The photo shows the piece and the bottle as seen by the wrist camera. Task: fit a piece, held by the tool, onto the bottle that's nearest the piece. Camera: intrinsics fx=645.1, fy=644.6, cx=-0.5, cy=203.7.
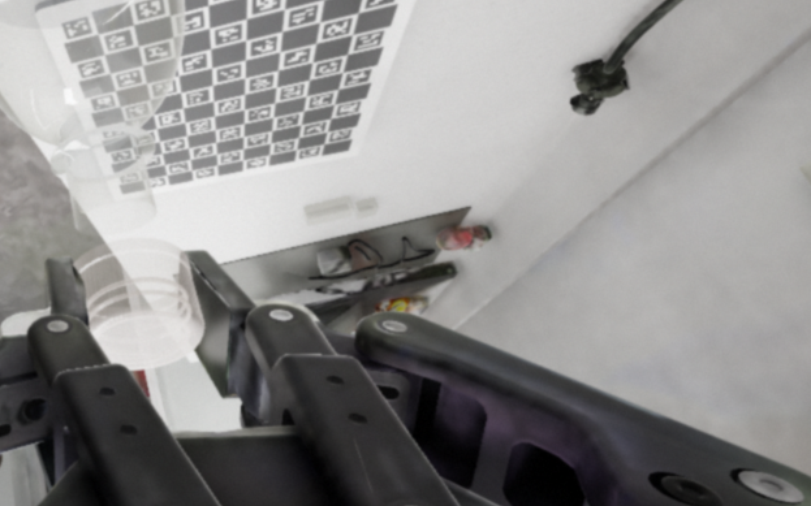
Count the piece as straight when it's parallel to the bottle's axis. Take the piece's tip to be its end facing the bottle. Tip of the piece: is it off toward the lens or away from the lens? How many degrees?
Away from the lens, 16.1°
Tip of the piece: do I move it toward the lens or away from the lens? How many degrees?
Toward the lens, 16.1°
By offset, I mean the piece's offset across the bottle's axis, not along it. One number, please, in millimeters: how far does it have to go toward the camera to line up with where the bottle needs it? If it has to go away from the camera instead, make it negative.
-11 mm
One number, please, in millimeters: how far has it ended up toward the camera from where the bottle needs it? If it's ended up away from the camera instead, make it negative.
+11 mm
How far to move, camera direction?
11 mm away from the camera.
